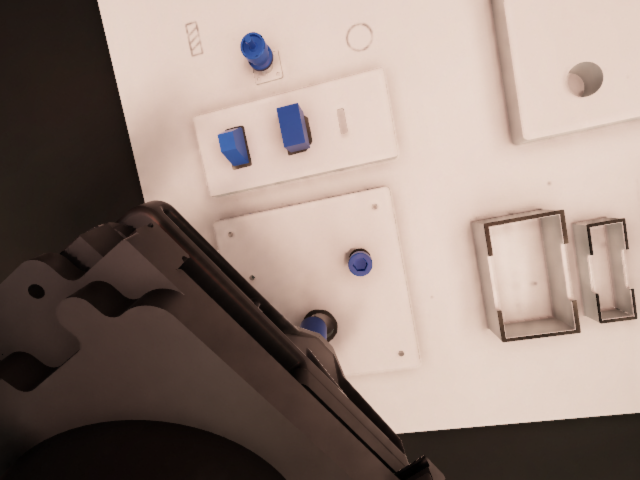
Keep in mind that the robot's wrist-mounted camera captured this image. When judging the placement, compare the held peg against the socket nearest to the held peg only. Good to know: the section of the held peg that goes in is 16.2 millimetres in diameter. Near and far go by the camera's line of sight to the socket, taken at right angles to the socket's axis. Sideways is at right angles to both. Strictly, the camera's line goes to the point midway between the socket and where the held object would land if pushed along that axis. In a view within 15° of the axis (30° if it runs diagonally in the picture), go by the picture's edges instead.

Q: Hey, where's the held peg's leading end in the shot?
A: (313,328)
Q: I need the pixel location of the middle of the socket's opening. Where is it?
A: (320,326)
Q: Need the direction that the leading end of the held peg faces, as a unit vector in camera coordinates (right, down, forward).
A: [0.03, -0.21, 0.98]
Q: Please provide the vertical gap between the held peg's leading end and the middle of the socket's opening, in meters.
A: 0.0069
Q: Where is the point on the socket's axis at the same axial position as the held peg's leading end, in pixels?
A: (318,330)
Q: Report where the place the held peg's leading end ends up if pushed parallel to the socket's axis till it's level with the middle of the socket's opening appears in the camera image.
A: (314,324)
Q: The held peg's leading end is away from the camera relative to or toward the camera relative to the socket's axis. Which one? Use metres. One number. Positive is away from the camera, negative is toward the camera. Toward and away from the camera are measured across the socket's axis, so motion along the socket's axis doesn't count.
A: -0.0003
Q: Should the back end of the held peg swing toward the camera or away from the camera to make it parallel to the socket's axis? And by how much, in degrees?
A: 4 degrees toward
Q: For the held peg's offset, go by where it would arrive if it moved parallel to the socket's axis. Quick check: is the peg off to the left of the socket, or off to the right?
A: It's off to the left.
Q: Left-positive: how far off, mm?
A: 3.5 mm
